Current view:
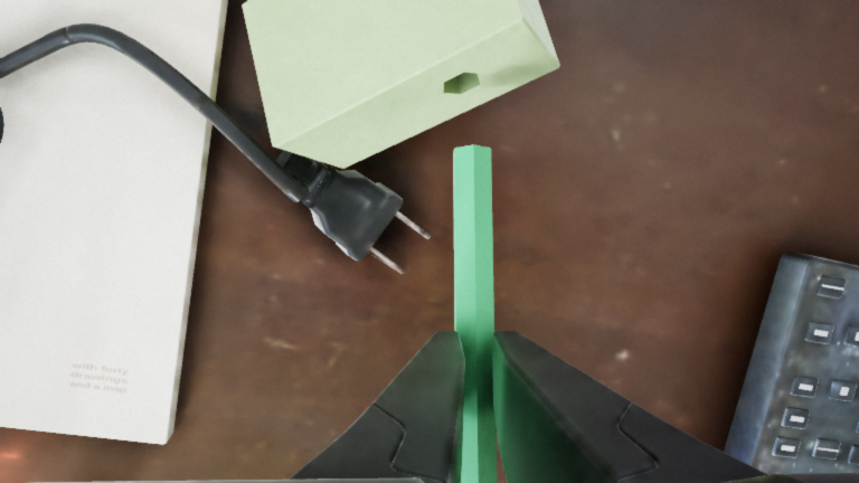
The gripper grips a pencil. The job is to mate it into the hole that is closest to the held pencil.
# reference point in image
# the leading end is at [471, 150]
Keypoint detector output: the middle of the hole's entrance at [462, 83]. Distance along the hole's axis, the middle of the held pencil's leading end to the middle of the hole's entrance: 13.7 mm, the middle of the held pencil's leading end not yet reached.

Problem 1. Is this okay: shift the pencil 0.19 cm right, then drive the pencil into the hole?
Not yet. Tilt the pencil's back end 15° right and 2° toward the camera, pivoting on its leading end. Then make that move, and guide it straight in.
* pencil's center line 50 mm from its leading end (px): [475, 422]
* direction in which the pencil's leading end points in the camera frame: [0.00, -0.99, 0.13]
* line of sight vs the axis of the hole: 64°
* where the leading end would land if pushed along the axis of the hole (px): [453, 86]
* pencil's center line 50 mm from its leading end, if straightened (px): [549, 415]
